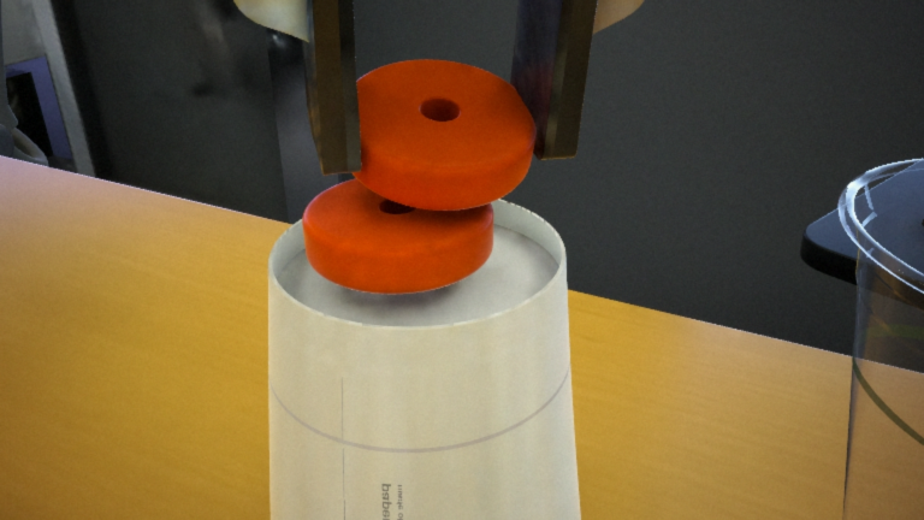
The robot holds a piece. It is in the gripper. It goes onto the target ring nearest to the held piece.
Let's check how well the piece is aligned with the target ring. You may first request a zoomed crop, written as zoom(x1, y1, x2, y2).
zoom(160, 0, 680, 520)
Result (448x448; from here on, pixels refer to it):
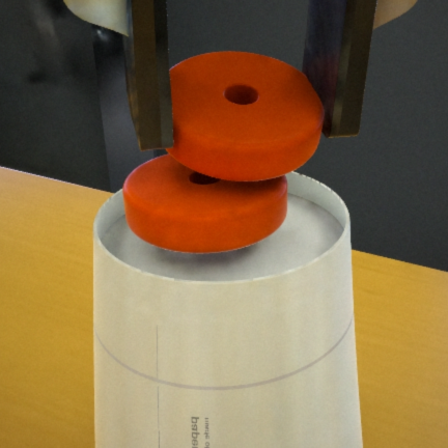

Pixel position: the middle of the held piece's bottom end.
[237, 130]

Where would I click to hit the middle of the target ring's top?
[205, 176]

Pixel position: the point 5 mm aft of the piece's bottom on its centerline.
[239, 112]

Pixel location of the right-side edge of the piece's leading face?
[318, 133]

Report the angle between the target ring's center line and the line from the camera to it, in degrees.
66

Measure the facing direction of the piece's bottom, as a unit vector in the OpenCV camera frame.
[-0.10, 0.70, 0.71]

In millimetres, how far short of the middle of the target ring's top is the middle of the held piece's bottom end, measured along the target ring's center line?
9 mm

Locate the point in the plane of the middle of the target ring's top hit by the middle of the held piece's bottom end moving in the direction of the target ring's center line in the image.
[238, 166]

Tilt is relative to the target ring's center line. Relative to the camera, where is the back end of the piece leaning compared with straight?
Toward the camera

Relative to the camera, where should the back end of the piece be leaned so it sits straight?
Away from the camera

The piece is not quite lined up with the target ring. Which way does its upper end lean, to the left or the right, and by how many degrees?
To the right, 5°

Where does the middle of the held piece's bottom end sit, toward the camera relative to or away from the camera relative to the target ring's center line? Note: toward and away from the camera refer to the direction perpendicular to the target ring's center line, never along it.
Away

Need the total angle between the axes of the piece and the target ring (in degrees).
18
